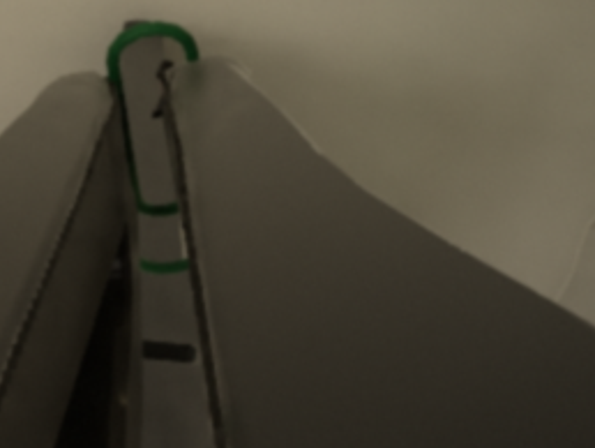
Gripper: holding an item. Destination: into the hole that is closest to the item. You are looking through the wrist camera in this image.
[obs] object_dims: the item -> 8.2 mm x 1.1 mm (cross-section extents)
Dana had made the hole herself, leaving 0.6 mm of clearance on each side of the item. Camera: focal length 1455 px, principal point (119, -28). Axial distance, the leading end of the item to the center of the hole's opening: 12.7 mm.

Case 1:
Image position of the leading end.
(174, 270)

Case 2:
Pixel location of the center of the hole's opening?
(147, 349)

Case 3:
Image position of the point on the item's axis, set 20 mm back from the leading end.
(154, 125)

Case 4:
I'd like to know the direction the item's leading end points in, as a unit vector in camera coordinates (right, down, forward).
[0.11, 0.71, 0.69]

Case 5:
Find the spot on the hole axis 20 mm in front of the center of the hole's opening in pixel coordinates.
(180, 196)

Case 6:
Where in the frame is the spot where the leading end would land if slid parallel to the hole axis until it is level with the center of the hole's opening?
(154, 365)

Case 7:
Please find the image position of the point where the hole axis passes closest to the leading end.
(167, 255)

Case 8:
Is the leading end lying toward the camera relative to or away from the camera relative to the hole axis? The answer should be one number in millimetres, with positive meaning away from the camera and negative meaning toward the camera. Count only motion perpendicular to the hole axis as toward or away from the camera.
-1.6

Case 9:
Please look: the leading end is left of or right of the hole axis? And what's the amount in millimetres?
0.9 mm right

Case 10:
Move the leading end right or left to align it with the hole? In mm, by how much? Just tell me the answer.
0.9 mm left

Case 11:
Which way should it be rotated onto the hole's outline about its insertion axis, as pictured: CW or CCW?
CW

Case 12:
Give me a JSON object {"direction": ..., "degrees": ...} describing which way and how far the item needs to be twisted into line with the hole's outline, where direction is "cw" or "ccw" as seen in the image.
{"direction": "cw", "degrees": 7.7}

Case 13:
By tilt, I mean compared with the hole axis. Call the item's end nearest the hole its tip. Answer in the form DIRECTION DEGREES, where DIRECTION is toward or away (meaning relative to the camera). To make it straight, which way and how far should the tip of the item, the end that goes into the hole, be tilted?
toward 11.3

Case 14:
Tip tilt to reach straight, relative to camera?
11.3° toward the camera.

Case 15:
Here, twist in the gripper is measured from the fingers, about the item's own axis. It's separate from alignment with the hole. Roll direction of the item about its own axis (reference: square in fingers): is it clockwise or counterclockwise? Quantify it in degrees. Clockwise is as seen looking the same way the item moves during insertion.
6.2° counterclockwise

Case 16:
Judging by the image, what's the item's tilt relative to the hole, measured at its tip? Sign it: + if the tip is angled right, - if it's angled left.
11.6°
